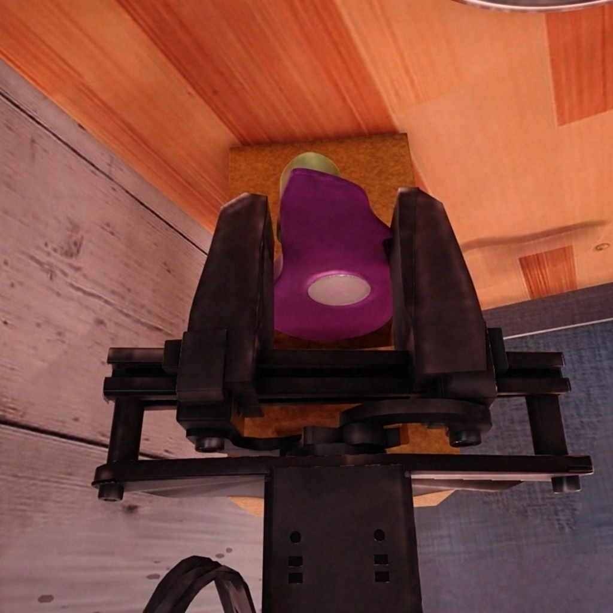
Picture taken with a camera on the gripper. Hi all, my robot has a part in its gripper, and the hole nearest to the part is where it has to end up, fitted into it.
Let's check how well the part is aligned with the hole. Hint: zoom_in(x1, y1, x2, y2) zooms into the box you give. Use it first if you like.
zoom_in(220, 130, 480, 390)
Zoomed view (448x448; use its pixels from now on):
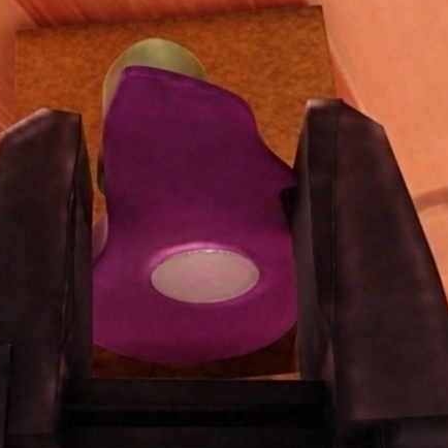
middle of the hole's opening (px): (192, 357)
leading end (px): (188, 344)
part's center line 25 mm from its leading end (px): (182, 287)
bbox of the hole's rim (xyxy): [83, 326, 305, 389]
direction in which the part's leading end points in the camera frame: [0.08, 0.44, 0.89]
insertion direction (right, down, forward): [0.06, 0.43, 0.90]
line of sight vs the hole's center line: 22°
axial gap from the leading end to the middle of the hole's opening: 1.6 mm
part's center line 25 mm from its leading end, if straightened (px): (184, 289)
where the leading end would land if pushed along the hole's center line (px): (188, 347)
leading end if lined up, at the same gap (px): (192, 354)

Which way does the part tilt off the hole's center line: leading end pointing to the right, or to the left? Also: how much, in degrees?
1° right

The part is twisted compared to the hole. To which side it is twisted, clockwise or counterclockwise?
Clockwise

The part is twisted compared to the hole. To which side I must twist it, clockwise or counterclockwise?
Counterclockwise

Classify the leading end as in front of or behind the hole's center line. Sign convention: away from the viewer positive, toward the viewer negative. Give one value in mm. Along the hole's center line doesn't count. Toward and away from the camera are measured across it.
2.2

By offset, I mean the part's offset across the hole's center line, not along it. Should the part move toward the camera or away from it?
toward

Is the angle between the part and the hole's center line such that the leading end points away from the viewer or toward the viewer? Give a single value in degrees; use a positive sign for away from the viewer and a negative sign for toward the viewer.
-1

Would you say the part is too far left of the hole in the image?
Yes

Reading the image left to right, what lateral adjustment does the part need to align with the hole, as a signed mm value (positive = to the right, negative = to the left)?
+0.7 mm
